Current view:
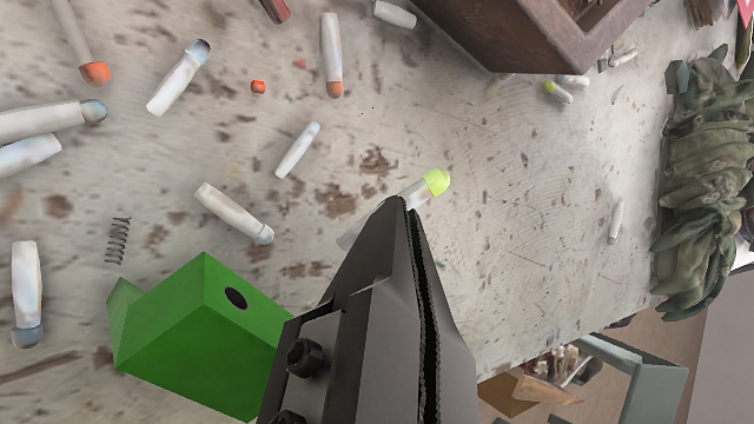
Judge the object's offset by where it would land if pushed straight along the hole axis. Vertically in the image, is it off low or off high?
Low
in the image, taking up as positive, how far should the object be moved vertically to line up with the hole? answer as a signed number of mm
+4 mm
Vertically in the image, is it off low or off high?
Low
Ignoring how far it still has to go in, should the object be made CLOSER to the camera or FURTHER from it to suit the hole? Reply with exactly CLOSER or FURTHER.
CLOSER
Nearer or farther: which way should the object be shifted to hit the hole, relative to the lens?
Nearer
